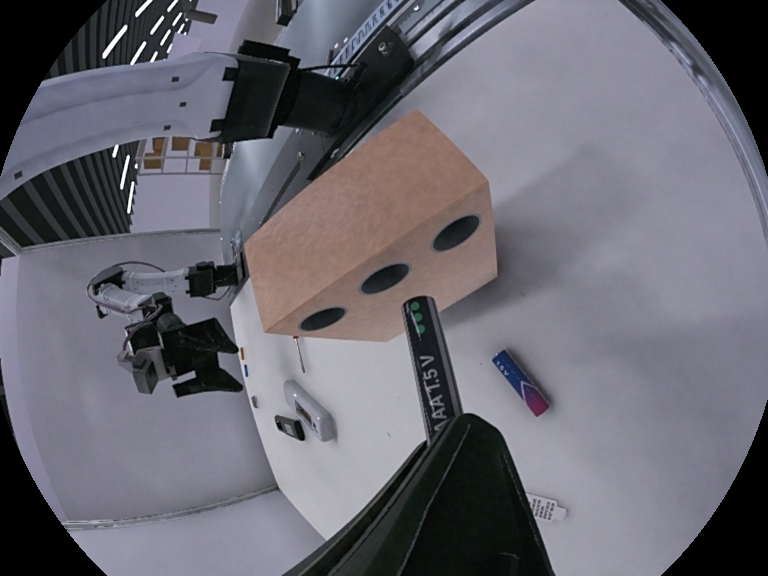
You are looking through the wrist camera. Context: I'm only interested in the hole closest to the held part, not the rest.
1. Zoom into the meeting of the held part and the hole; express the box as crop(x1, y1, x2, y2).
crop(310, 220, 540, 450)
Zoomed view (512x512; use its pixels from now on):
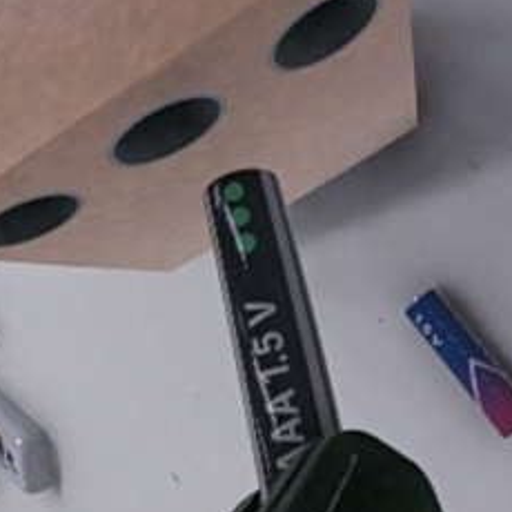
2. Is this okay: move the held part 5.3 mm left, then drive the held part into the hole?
Not yet. Tilt the held part's rear end 13° right and 14° farther from the camera, pivoting on its leading end. Then make that move, and slide it straight in.
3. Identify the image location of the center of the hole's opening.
(167, 132)
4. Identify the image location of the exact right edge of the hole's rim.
(220, 105)
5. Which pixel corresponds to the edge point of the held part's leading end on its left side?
(203, 196)
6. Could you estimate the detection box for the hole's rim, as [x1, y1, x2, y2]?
[113, 97, 220, 164]
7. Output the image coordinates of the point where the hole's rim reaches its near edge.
(154, 111)
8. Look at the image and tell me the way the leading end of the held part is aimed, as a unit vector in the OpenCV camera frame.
[-0.14, -0.82, 0.55]
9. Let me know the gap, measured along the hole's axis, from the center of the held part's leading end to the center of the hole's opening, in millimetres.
11.5 mm
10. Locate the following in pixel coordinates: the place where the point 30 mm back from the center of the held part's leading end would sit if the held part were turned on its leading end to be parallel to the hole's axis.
(347, 392)
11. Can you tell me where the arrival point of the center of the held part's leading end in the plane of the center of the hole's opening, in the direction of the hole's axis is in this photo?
(202, 115)
